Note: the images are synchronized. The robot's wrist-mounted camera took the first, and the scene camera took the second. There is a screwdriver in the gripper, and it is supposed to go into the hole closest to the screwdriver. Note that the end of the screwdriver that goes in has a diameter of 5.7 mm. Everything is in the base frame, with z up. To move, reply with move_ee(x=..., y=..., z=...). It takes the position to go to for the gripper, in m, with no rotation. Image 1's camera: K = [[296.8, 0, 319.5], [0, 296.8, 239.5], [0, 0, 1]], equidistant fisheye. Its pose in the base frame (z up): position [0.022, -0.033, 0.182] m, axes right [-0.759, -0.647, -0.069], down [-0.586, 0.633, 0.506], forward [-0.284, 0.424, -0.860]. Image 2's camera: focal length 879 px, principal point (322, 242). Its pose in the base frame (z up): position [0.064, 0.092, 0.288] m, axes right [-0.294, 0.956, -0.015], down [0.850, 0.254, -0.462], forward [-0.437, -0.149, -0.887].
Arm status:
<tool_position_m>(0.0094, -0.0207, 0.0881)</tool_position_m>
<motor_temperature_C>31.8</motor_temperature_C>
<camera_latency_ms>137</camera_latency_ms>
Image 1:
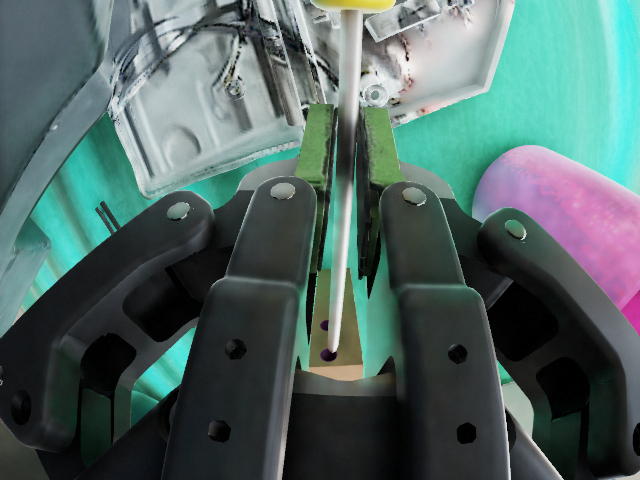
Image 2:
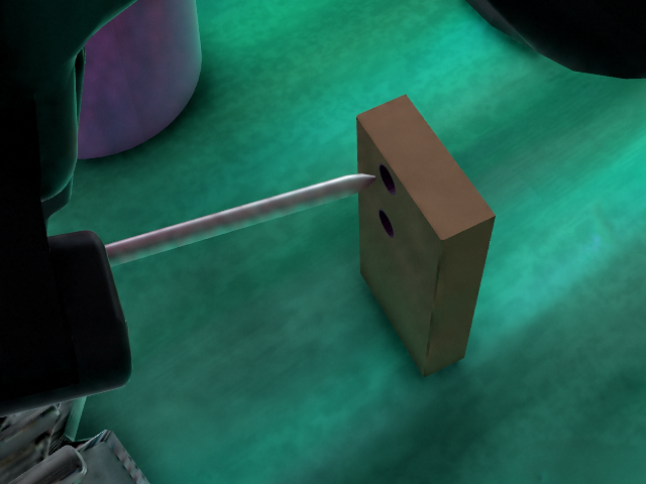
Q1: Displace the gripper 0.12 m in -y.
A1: move_ee(x=0.0094, y=-0.1407, z=0.0881)
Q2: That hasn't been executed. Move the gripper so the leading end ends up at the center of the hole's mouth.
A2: move_ee(x=0.0089, y=-0.0174, z=0.0881)
